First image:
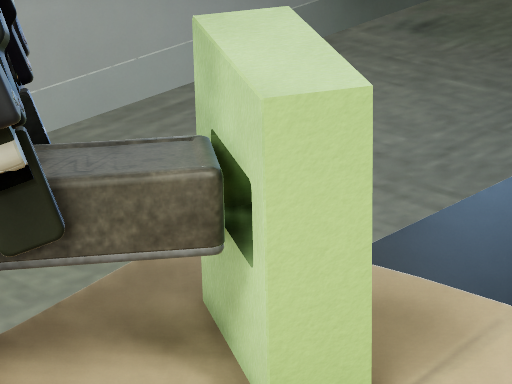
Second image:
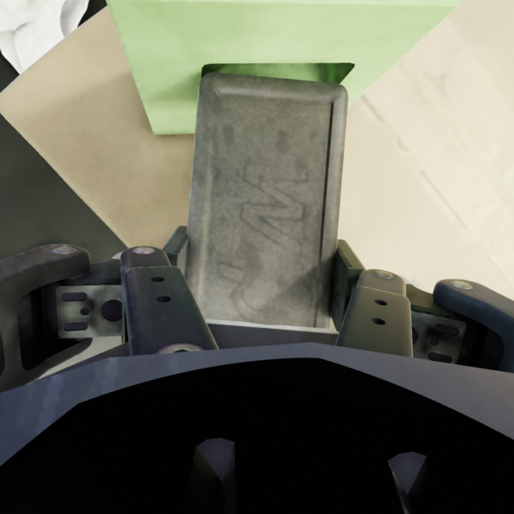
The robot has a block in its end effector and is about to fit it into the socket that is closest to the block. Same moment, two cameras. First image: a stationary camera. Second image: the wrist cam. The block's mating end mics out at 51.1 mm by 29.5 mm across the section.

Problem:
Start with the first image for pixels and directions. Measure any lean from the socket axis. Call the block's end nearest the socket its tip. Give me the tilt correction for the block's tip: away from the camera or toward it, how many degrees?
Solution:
Away from the camera, 8°

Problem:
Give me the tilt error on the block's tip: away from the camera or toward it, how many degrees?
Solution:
Toward the camera, 8°

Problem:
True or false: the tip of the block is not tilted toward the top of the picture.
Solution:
True

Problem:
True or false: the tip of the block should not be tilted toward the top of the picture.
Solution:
False

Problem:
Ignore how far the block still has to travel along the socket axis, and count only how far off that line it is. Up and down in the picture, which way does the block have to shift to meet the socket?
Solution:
Down

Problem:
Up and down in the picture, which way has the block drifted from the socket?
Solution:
Up
